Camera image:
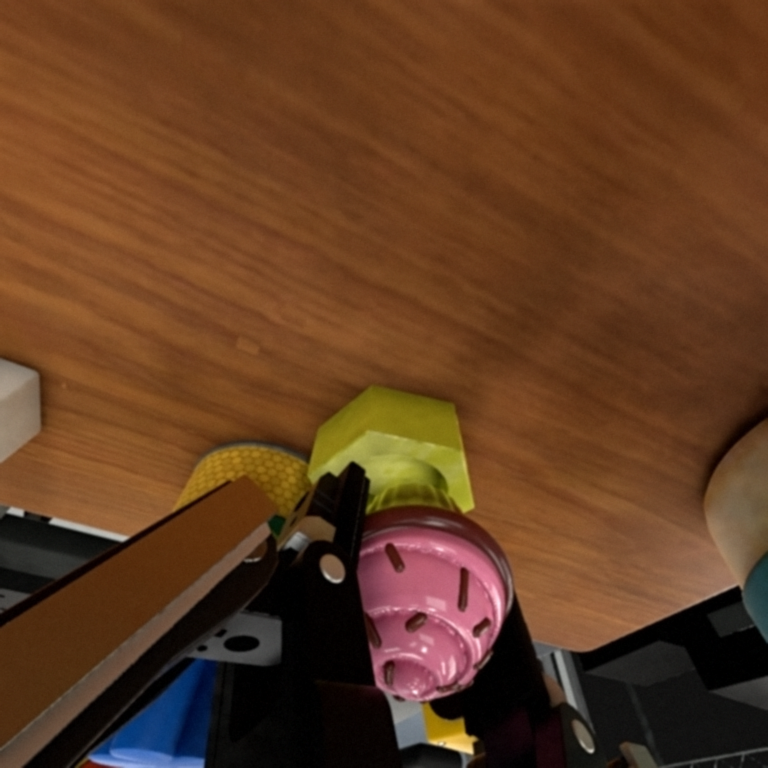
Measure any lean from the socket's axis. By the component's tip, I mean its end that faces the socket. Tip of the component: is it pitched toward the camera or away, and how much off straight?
Away, 17°
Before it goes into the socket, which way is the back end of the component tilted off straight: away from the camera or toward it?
The back end is tilted 17° toward the camera.
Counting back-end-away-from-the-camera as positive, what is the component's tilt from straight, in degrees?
-17 degrees
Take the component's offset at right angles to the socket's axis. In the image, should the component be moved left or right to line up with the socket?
Left
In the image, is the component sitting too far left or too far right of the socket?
Right
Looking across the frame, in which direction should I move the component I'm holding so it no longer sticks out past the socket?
To the left.
